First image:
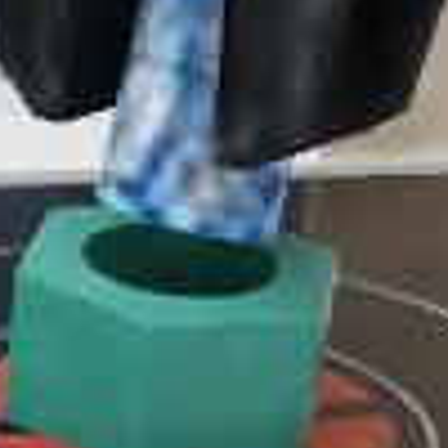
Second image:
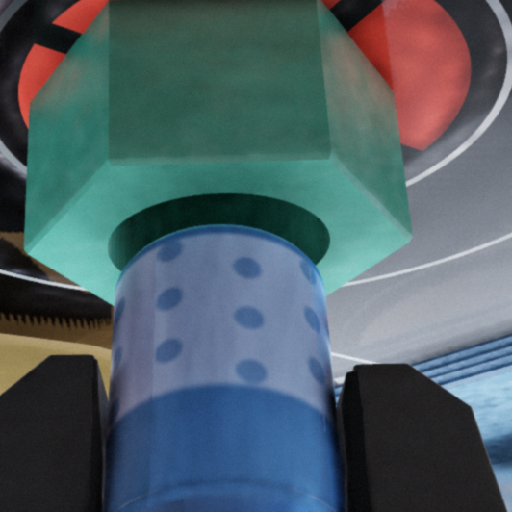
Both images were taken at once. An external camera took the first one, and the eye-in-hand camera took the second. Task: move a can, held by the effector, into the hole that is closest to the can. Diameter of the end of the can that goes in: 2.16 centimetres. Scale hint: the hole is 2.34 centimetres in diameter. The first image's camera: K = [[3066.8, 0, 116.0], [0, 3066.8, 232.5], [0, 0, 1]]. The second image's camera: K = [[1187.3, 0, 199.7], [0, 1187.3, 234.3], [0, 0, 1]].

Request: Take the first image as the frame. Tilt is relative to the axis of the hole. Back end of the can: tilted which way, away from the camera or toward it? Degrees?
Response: Away from the camera, 14°
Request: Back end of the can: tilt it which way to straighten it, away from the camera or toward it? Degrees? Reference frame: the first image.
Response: Toward the camera, 14°
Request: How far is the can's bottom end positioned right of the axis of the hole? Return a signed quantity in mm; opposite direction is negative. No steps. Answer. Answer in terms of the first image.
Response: 0
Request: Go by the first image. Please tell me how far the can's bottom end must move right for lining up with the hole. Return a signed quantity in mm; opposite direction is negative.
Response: 0
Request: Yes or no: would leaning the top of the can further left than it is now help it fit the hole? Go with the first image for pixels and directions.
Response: yes
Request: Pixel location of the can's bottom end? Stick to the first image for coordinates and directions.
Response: (183, 219)
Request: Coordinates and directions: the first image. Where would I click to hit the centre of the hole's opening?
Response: (180, 258)
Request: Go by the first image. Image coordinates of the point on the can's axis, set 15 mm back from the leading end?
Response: (213, 95)
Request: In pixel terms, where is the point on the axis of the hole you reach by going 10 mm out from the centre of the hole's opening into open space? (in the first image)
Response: (188, 179)
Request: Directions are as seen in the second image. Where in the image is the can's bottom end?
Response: (219, 291)
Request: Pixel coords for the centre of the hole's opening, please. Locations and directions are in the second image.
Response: (218, 248)
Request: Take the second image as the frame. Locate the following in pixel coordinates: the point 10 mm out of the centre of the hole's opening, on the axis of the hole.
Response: (222, 335)
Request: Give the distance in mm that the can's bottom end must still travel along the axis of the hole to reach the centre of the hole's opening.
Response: 5 mm
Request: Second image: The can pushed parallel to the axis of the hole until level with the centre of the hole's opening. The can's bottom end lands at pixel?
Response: (217, 248)
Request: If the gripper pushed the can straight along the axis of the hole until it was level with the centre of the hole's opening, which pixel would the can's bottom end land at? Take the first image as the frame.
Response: (179, 258)
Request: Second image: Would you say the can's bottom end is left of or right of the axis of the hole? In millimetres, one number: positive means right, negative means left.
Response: 0
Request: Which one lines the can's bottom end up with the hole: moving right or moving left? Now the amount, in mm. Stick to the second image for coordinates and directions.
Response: 0 mm
